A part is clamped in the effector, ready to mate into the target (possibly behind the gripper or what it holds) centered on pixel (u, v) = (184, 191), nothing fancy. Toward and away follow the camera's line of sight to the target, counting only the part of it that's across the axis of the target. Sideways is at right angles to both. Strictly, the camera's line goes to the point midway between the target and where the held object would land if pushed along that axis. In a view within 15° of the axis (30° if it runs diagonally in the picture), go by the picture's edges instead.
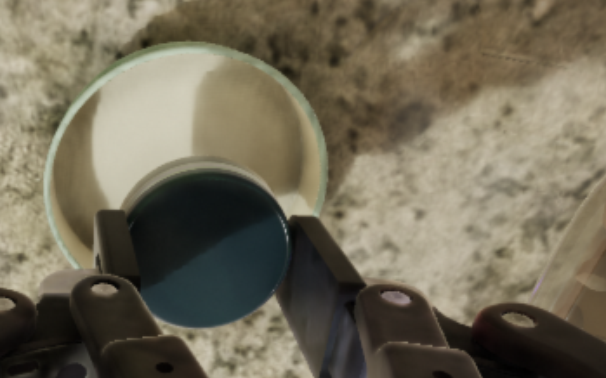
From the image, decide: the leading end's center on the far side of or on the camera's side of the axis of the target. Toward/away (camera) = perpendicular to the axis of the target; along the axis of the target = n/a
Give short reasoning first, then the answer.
Leading end at (196, 233), target at (184, 191)
Gap along the axis ≈ 14.4 mm
Pushed straight in, it lands at (188, 210)
Its miss has a component of 19.1 px away from the camera
Scale that way ≈ 3.5 px/mm
Offset = 19.1 / 3.5 = 5.5 mm
So: far side
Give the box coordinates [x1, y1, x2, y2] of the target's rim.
[50, 53, 321, 306]
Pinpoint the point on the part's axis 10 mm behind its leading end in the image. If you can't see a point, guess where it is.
(202, 251)
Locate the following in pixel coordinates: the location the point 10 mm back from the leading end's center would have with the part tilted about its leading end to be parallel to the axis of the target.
(202, 251)
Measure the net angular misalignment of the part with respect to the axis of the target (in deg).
1 deg
